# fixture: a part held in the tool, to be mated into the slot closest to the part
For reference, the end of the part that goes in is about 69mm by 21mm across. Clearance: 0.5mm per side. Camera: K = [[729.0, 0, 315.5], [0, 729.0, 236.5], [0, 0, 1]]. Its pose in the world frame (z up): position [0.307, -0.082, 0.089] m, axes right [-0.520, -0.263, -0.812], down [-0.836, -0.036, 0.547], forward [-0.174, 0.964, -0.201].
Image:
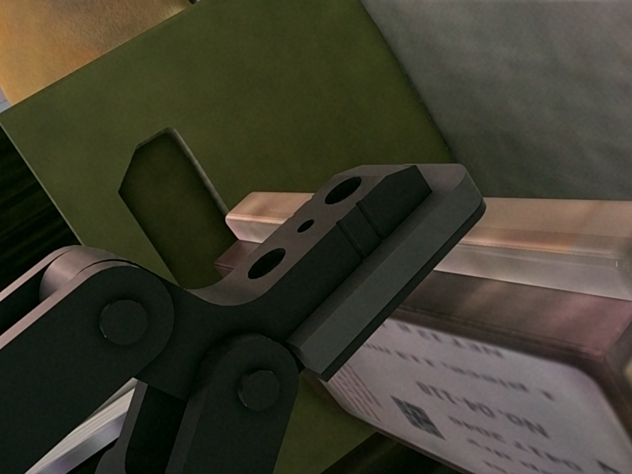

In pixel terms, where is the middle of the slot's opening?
(209, 256)
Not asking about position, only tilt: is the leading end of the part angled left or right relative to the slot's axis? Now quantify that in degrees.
left, 16 deg
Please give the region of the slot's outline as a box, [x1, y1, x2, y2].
[120, 126, 303, 361]
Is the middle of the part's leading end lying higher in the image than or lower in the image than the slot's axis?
lower
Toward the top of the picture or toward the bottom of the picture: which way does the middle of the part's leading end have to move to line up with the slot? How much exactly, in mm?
up, 14.8 mm
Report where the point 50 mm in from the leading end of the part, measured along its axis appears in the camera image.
(419, 347)
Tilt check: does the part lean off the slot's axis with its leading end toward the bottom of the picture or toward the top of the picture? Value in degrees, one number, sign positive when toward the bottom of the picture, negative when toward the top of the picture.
-1
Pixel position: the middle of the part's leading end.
(300, 312)
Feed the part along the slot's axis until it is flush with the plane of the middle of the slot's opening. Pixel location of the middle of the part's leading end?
(292, 308)
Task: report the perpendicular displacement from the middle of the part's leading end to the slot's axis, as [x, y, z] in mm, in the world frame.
[24.8, 0.0, 11.2]
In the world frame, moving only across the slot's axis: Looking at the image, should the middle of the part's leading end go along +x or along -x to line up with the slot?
+x
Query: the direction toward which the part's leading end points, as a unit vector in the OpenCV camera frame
[-0.51, -0.06, 0.86]
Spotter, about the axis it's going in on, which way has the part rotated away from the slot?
Counterclockwise
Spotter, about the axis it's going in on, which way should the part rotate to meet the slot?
Clockwise
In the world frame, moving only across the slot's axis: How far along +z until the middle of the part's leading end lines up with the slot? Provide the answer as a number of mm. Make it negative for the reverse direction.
11.2
